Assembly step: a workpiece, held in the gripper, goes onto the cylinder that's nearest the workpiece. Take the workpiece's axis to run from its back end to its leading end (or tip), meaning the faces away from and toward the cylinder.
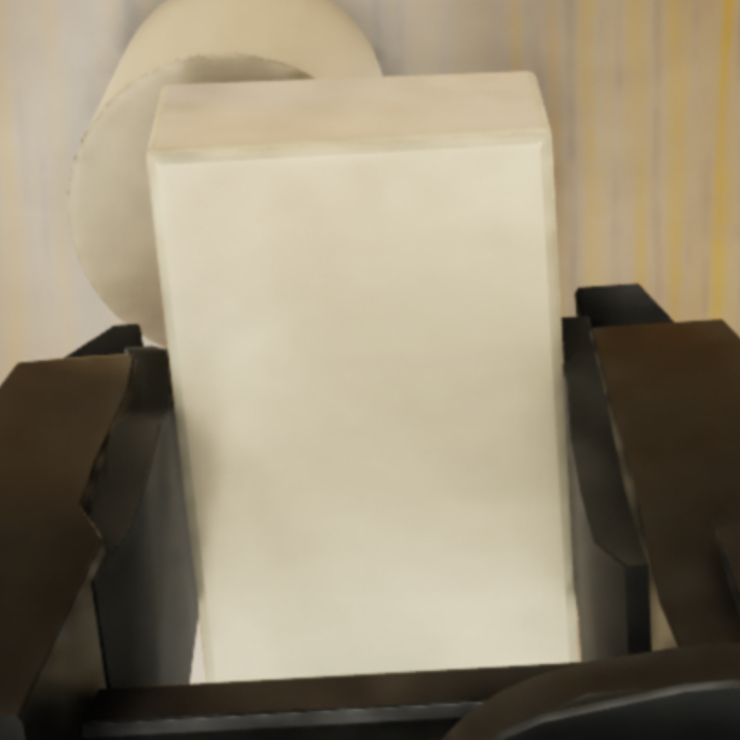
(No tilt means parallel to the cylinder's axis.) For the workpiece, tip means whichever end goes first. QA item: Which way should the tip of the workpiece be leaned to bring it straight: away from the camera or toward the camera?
The tip should be leaned 2° away from the camera.

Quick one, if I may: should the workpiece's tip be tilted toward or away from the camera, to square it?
Away

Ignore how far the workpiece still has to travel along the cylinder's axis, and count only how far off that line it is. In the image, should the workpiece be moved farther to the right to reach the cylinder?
No

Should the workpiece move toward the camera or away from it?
toward
